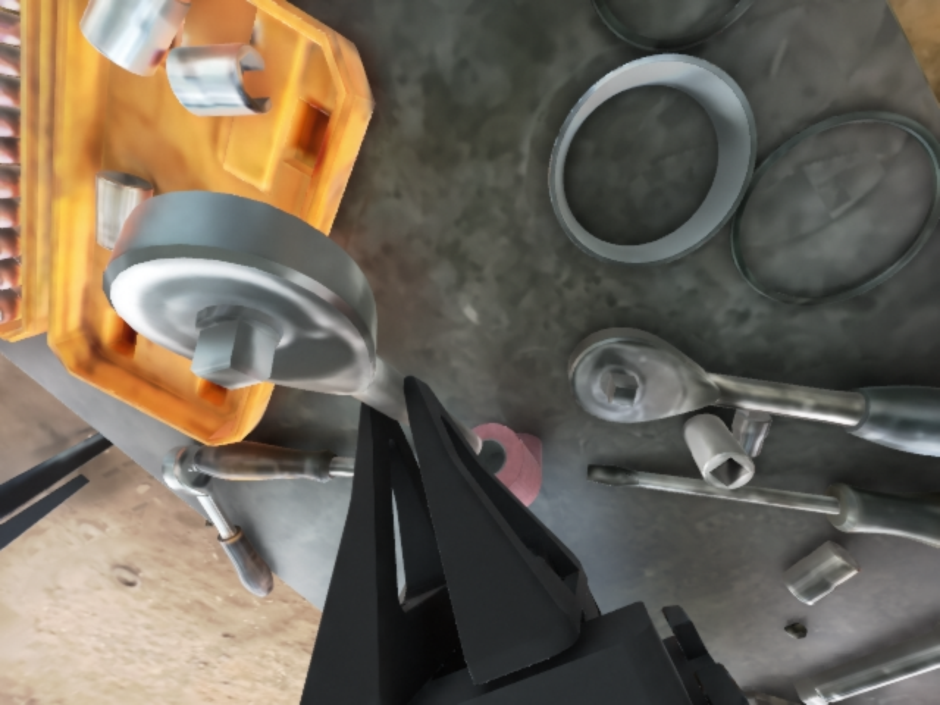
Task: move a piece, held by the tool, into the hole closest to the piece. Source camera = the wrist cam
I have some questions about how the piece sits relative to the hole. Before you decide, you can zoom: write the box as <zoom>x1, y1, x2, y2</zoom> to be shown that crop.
<zoom>390, 350, 540, 500</zoom>
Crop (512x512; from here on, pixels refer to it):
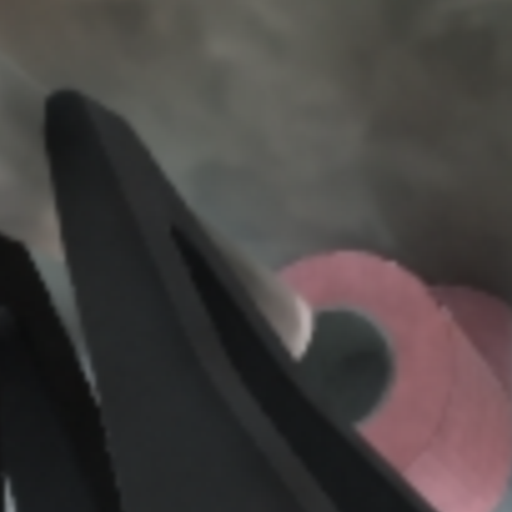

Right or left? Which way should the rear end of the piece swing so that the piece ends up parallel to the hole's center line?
left

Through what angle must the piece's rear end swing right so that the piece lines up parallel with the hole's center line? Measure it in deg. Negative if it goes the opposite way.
-2

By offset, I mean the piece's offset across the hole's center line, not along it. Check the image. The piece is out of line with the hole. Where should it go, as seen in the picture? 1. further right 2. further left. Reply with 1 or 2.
1

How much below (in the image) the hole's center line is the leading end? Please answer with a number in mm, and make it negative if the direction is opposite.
-1.7

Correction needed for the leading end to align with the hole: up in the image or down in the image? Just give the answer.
down

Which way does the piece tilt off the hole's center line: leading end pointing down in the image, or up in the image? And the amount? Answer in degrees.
up, 7°

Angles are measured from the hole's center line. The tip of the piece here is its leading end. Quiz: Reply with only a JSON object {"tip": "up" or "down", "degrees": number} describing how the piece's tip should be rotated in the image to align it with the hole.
{"tip": "down", "degrees": 7}
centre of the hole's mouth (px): (331, 369)
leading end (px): (272, 329)
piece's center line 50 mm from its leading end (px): (125, 230)
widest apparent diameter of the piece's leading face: 91 px
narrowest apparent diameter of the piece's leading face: 82 px
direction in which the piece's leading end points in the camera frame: [0.33, 0.41, 0.85]
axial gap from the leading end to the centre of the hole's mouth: 14.4 mm
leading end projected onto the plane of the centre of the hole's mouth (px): (307, 361)
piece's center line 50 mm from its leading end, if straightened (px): (113, 184)
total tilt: 7°
